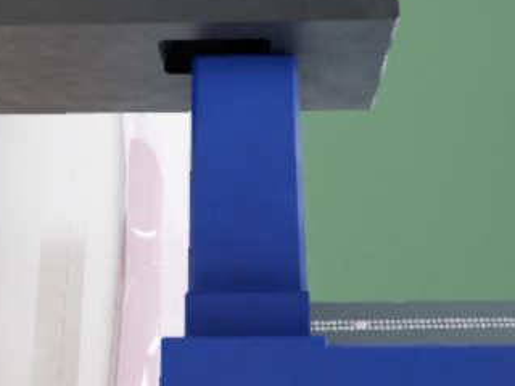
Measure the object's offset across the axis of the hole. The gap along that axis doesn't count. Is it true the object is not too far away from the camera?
No

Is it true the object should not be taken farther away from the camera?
Yes

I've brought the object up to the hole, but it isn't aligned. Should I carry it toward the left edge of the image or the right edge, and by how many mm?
The left edge, 5.2 mm
